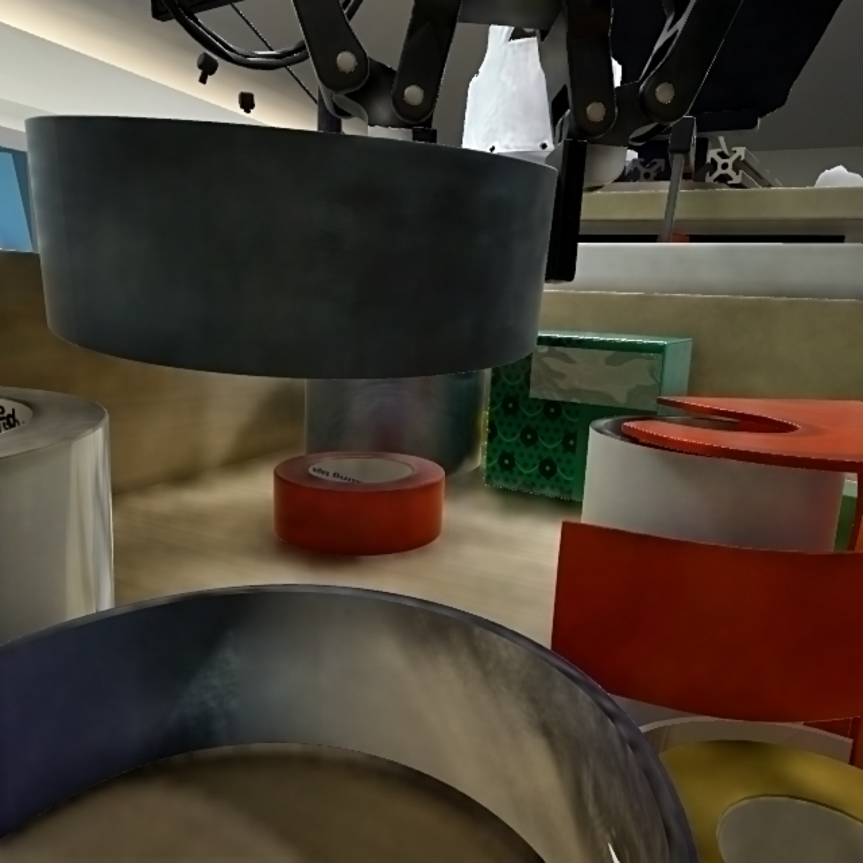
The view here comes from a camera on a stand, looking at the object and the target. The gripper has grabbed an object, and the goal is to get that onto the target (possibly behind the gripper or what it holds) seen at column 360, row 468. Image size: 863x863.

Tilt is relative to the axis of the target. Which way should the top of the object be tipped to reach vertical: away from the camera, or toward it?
away

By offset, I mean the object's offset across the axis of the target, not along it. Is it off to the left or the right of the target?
left

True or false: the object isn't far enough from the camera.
False

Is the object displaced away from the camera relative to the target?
Yes
